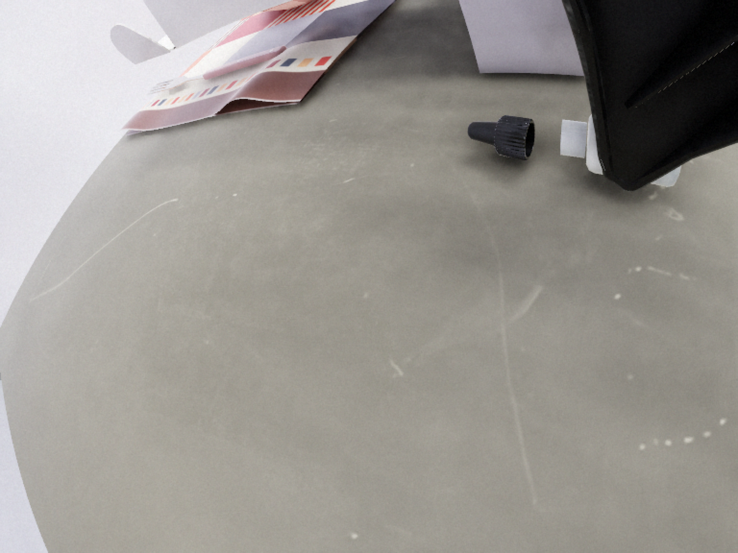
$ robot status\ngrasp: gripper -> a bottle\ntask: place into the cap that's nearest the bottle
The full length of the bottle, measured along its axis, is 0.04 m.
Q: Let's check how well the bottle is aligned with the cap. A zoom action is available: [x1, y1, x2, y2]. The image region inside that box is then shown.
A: [500, 50, 630, 180]
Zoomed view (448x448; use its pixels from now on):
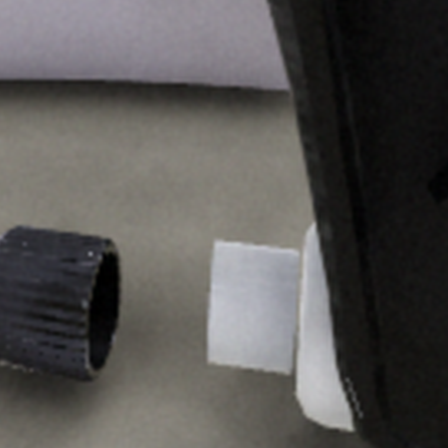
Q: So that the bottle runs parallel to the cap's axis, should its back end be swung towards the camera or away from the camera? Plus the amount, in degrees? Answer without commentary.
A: Towards, 6 deg
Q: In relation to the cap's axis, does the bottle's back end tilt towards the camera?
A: No
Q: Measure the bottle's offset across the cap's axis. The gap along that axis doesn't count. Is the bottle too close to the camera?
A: Yes.
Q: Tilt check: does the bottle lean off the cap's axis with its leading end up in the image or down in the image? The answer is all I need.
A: Down
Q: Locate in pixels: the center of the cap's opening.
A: (104, 311)
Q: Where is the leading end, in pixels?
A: (212, 301)
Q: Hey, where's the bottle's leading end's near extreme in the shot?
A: (210, 299)
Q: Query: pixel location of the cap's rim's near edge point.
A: (89, 309)
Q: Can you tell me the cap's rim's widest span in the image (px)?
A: 120 px
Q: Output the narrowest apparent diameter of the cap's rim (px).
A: 29 px
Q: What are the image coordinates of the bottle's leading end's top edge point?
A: (215, 240)
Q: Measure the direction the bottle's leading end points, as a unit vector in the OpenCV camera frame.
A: [-0.85, -0.19, 0.49]
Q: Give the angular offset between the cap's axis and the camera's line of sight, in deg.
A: 76 deg
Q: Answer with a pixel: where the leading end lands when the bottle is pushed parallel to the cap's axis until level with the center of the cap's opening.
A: (91, 278)
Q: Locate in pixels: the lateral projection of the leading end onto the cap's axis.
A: (218, 334)
